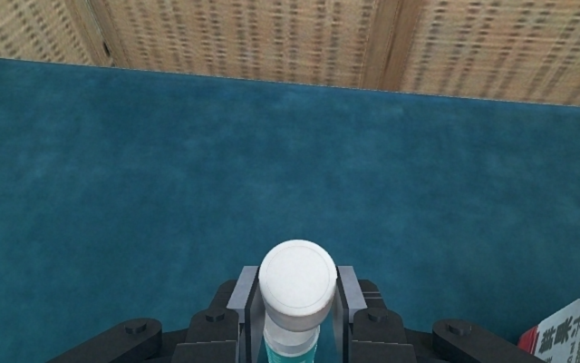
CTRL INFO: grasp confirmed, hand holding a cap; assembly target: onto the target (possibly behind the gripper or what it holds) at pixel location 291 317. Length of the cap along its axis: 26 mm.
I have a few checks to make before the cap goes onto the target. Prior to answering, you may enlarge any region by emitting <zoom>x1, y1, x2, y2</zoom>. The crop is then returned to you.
<zoom>200, 213, 350, 363</zoom>
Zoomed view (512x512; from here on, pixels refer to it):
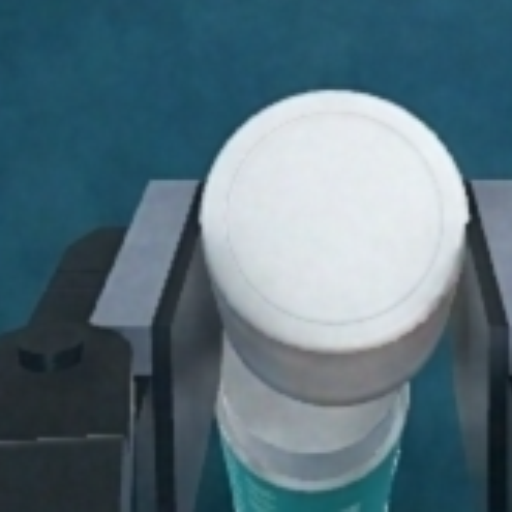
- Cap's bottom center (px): (334, 286)
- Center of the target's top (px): (311, 356)
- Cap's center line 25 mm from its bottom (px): (334, 217)
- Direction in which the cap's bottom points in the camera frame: [0.02, 0.49, 0.87]
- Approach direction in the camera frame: [0.01, 0.55, 0.84]
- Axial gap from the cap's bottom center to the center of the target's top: 17.9 mm
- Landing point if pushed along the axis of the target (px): (332, 336)
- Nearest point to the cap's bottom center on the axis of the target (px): (310, 308)
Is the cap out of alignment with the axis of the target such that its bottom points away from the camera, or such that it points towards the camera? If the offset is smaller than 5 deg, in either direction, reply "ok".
ok
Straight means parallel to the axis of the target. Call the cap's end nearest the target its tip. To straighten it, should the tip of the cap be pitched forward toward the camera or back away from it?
The tip should be pitched forward toward the camera.
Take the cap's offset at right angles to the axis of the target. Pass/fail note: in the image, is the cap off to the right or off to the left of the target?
Off to the right
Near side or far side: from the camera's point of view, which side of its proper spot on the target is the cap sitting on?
Far side
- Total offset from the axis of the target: 3.5 mm
